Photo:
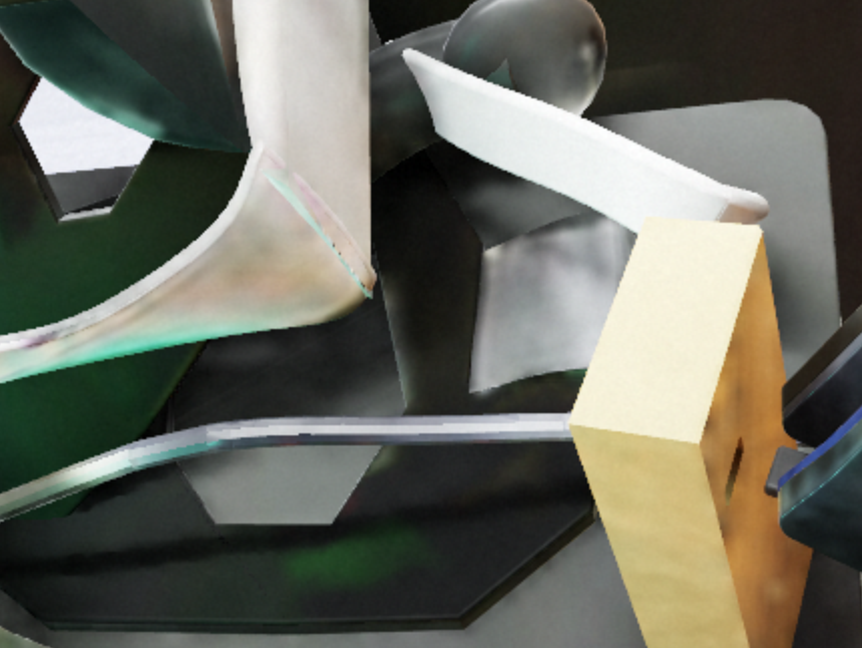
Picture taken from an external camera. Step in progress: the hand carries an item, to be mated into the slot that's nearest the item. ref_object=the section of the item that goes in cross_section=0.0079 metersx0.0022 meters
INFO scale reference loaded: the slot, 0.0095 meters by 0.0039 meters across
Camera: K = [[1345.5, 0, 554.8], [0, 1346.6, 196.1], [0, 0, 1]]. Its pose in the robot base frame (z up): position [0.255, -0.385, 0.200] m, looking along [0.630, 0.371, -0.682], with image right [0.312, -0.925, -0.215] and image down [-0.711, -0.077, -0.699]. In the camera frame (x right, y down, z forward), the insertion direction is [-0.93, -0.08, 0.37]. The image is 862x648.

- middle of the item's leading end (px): (770, 468)
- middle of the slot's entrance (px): (734, 470)
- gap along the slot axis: 4.2 mm
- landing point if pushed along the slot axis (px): (739, 463)
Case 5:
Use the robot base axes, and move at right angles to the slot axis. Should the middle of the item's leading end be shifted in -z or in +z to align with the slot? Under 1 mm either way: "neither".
+z
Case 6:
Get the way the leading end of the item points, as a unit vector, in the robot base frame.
[0.04, 0.97, 0.23]
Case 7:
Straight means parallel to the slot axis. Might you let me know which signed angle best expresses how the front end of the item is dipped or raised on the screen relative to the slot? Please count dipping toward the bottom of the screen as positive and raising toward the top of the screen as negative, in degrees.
-9°
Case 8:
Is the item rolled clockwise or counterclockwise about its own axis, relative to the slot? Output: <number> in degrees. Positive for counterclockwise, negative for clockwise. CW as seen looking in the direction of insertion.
-9
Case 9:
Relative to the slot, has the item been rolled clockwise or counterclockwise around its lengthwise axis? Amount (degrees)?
clockwise, 9°
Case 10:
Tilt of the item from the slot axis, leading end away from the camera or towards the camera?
towards
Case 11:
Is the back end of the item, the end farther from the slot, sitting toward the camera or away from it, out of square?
Away from it
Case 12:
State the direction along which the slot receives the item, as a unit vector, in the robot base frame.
[0.00, 1.00, 0.00]
